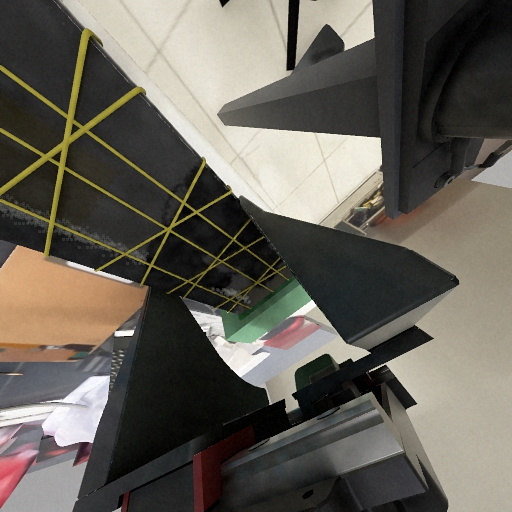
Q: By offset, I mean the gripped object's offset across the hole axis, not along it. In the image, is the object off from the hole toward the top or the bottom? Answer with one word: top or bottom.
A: top
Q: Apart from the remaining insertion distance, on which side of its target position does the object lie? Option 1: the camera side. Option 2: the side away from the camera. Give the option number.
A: 1
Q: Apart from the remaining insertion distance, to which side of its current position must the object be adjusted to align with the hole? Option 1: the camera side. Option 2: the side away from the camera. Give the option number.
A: 2
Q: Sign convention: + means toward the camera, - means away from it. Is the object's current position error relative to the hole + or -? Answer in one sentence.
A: The error is +.
